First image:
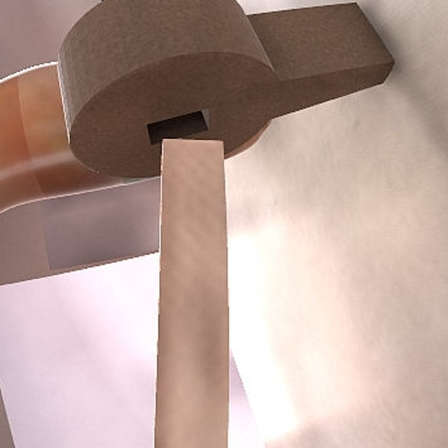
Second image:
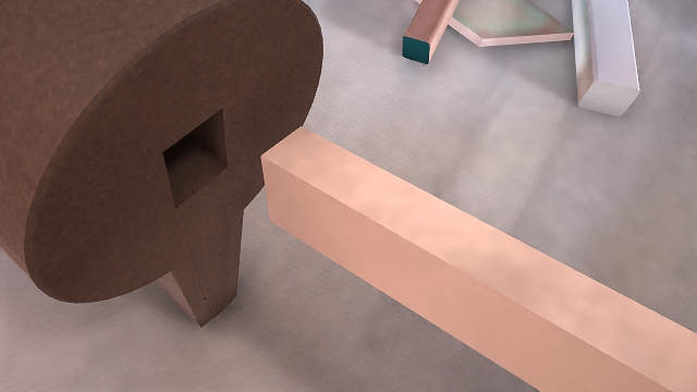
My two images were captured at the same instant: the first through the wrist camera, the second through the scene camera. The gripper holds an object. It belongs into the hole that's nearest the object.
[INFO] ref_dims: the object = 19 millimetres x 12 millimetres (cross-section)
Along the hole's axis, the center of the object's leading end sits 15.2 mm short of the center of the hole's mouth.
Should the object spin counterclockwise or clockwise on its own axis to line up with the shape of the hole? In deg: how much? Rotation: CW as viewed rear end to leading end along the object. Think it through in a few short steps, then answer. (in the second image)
Across its leading end, its midline runs from (265, 189) to (303, 160)
Matched to the hole, that would run from (266, 192) to (303, 157)
So it's rolled about 7° clockwise
Answer: 7° counterclockwise
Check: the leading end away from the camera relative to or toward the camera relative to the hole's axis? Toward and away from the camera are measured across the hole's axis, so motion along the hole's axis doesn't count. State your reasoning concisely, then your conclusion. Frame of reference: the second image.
The second image: leading end at (285, 174), hole at (198, 160)
The first image: leading end at (191, 149), hole at (179, 127)
Let g be the gap along the axis, d the offset away from the second image's camera, and s the offset downward in the second image
s ≈ -9.9 mm
In the second image it looks 15.5 mm out along the axis: 0.89 g + 0.45 d + 0.02 s = 15.5
In the first image it looks 1.7 mm across the axis (right is positive): 0.96 d + 0.29 s = 1.7
Solving: g = 15.2 mm, d = 4.8 mm
Answer: Away
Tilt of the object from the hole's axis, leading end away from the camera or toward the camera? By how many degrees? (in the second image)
13° away
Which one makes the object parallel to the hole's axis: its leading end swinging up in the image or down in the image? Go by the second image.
Up
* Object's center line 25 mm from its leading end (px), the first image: (192, 221)
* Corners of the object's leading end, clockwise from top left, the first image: (162, 138), (223, 140), (217, 158), (161, 156)
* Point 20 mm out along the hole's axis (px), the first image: (194, 175)
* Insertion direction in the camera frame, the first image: [-0.23, -0.86, 0.46]
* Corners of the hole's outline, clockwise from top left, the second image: (162, 152), (222, 107), (227, 167), (175, 209)
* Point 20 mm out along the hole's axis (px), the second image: (264, 219)
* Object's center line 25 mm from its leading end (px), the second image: (377, 227)
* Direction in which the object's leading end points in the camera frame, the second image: [-0.77, -0.44, 0.46]
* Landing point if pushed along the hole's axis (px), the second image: (235, 133)
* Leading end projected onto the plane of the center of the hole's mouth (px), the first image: (179, 111)
